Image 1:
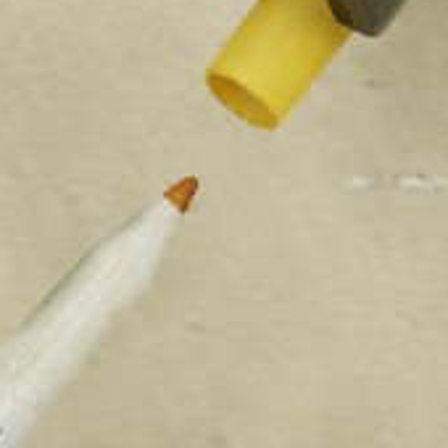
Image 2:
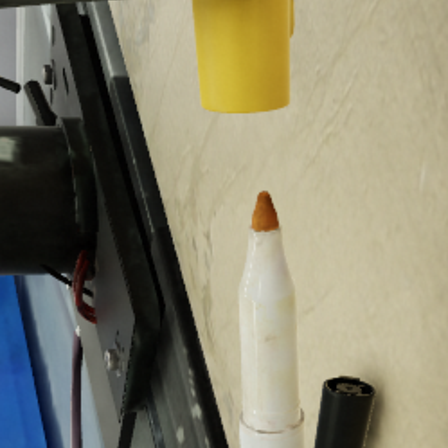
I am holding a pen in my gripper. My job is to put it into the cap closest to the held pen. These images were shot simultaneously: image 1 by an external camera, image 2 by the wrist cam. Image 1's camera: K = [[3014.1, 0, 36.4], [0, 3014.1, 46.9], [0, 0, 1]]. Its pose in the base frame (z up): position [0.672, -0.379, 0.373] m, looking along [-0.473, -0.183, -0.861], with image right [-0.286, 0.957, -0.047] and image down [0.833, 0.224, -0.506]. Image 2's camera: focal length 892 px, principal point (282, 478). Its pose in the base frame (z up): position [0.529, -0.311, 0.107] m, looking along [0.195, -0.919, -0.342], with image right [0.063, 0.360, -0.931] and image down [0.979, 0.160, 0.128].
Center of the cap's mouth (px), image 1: (240, 100)
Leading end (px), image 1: (195, 178)
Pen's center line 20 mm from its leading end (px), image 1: (84, 307)
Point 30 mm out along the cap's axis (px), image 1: (86, 300)
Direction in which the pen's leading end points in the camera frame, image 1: [0.65, -0.72, 0.25]
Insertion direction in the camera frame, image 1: [0.60, -0.75, 0.28]
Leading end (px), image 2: (264, 191)
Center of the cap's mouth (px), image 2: (245, 104)
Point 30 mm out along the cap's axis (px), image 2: (257, 334)
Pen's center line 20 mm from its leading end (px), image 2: (269, 333)
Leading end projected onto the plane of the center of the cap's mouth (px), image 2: (260, 104)
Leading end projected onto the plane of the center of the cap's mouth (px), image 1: (247, 110)

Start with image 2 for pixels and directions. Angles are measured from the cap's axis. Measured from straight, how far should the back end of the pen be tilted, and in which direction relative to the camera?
3.7°, toward the camera

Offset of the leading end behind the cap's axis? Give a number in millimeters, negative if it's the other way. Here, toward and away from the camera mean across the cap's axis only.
-0.5
